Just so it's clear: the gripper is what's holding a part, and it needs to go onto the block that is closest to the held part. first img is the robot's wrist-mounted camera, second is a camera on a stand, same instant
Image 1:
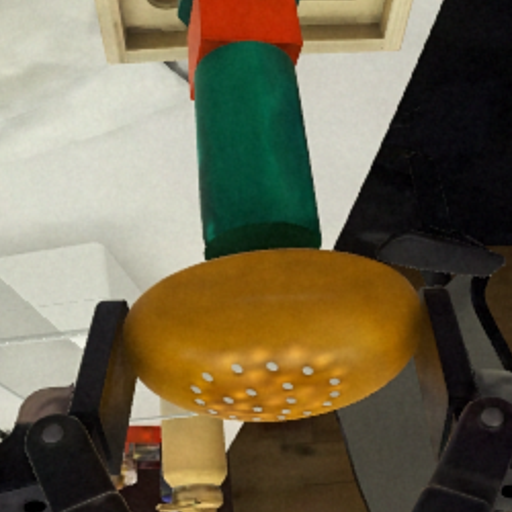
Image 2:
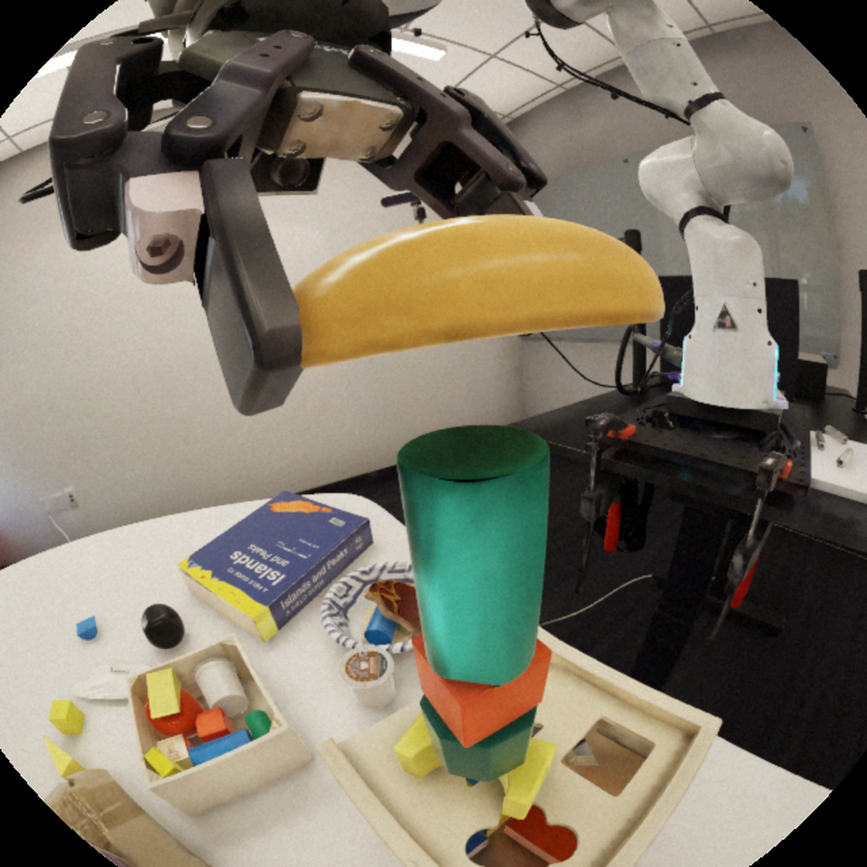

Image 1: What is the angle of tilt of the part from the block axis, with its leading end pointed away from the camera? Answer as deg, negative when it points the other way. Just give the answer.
5
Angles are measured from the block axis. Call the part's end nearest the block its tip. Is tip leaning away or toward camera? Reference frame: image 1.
away
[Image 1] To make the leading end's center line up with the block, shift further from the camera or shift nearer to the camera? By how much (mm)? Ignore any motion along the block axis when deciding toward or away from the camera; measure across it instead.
Further, 0.1 mm
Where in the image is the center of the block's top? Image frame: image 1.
(263, 252)
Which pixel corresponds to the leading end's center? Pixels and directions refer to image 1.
(272, 325)
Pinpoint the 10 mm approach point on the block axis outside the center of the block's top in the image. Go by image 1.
(267, 287)
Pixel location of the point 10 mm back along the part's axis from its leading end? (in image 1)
(276, 363)
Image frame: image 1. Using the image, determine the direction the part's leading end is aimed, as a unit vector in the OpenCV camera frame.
[-0.07, -0.80, 0.60]
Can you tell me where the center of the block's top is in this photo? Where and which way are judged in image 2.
(473, 444)
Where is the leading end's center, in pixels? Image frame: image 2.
(466, 342)
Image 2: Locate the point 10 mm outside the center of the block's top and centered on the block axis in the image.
(469, 395)
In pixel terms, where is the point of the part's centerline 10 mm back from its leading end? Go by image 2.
(458, 290)
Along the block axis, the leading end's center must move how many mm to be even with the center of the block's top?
20.2 mm
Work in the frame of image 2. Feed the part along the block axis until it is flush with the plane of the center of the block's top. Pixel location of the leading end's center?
(473, 444)
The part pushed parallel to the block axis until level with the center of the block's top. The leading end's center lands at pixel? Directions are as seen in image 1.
(264, 252)
